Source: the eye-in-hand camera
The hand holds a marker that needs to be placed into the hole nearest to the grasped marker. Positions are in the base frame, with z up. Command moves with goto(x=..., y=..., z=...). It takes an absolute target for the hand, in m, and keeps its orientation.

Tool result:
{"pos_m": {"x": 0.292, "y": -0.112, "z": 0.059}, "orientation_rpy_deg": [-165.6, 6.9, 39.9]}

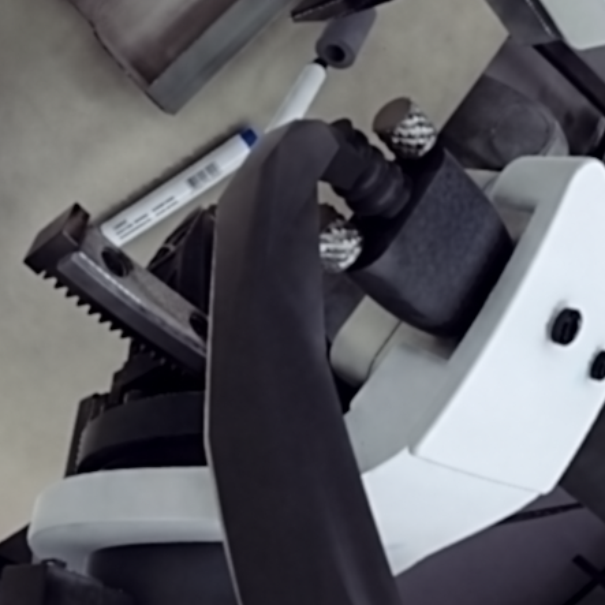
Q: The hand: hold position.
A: goto(x=0.292, y=-0.112, z=0.059)
